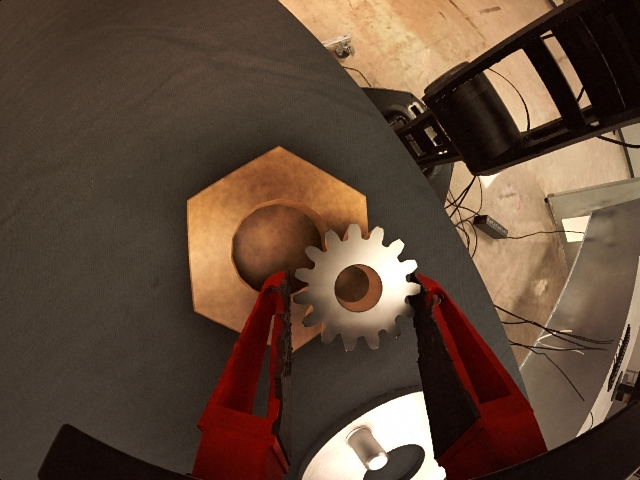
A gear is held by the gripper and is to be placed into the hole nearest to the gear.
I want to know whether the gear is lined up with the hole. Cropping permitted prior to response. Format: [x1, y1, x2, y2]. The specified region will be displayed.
[160, 150, 470, 460]
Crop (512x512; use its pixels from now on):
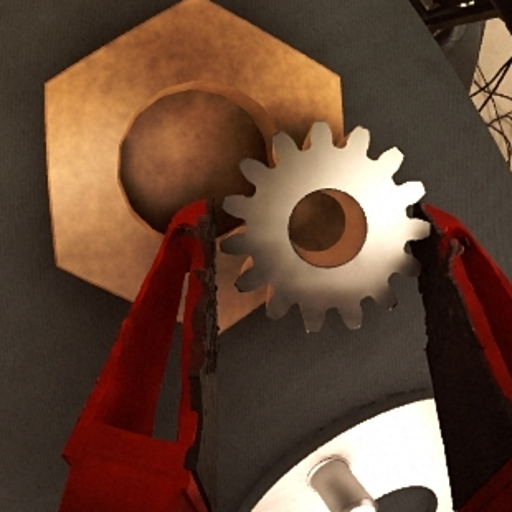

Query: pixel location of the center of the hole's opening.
(203, 166)

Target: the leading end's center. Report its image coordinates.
(315, 221)

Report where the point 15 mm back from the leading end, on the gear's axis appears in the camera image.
(322, 225)

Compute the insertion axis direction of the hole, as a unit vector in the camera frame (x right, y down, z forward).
[-0.28, 0.02, 0.96]

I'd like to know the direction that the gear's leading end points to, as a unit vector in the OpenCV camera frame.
[0.02, 0.11, 0.99]

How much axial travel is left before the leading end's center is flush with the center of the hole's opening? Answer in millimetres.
Can't tell exactly from nearly end-on: roughly 6 to 18 mm. A look from the side would help.

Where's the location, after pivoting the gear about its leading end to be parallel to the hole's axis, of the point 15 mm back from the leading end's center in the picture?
(342, 230)

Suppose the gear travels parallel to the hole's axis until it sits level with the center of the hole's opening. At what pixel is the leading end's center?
(304, 218)

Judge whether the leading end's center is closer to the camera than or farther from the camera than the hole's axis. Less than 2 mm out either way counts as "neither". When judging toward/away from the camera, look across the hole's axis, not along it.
farther

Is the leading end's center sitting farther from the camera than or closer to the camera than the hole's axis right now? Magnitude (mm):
29 mm farther

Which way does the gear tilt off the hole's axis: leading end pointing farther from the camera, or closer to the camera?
farther

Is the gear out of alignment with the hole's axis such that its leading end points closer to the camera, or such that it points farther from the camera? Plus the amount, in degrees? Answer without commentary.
18° farther
